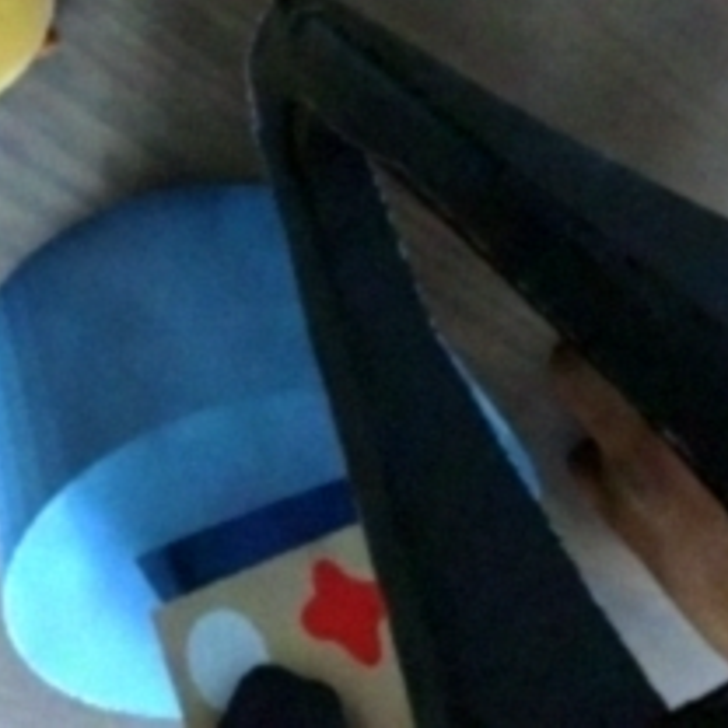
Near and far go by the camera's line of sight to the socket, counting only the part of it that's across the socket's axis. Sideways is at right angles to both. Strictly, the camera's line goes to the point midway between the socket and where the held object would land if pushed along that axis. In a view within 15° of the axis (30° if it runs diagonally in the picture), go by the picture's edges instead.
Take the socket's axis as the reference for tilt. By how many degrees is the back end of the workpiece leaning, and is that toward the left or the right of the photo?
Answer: 3°, toward the right.
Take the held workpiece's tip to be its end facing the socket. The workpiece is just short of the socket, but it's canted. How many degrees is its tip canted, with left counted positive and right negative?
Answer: +3°
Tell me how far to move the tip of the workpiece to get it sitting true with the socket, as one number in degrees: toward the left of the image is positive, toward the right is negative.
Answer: -3°
